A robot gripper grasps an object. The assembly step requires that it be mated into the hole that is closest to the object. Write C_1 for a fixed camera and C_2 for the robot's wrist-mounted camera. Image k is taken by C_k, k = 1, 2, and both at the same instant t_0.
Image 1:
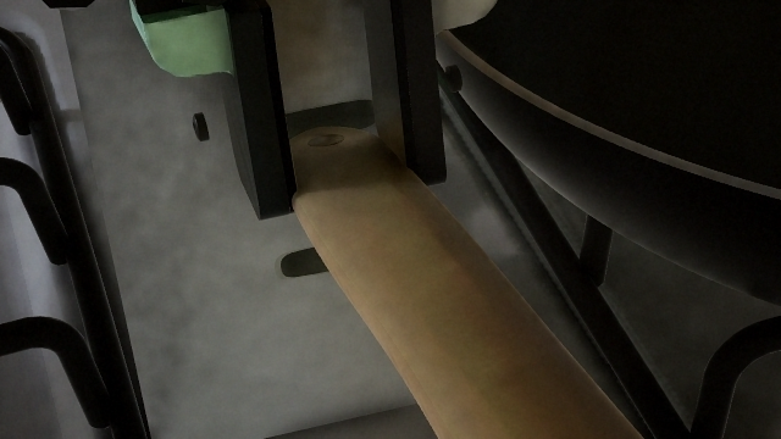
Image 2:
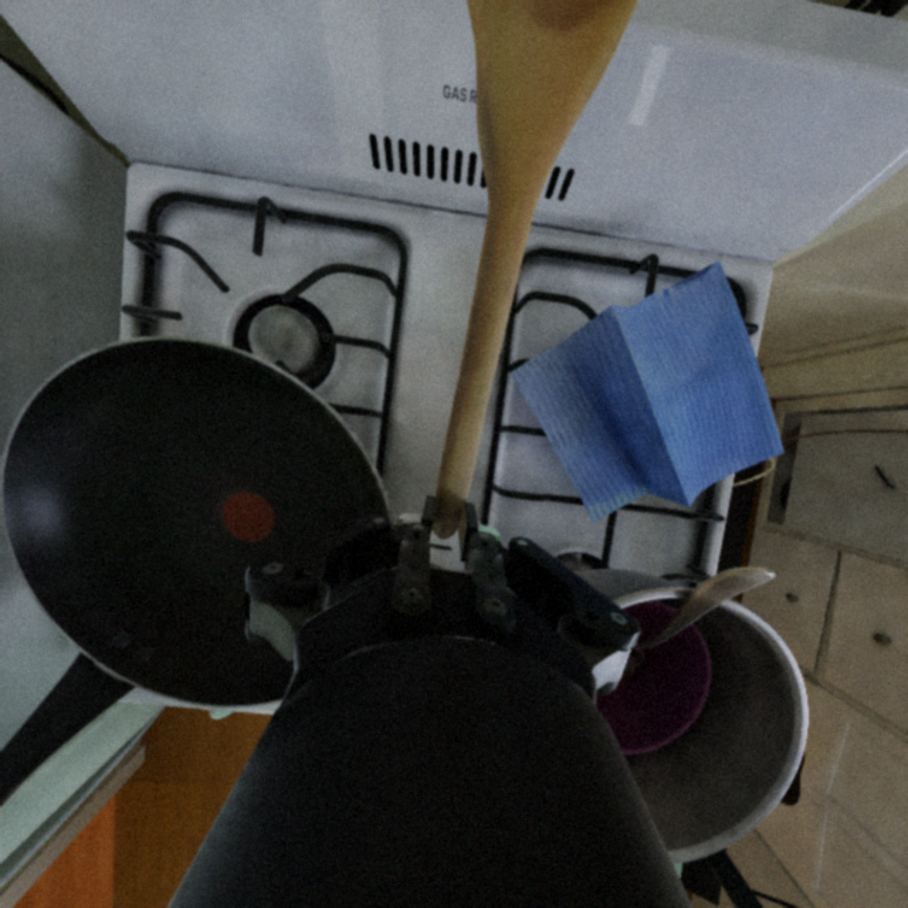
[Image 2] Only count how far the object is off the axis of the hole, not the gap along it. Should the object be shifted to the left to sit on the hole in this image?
Yes

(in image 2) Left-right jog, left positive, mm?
2.5 mm

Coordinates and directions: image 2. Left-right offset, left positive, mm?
-2.5 mm

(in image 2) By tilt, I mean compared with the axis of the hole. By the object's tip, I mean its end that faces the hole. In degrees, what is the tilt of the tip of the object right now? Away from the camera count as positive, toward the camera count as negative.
+21°

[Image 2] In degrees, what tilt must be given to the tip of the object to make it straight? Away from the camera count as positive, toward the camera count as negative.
-21°

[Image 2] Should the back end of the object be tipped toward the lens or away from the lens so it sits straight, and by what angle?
Away from the lens, 21°

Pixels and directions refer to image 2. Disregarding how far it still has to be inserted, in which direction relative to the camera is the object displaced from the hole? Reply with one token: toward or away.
toward
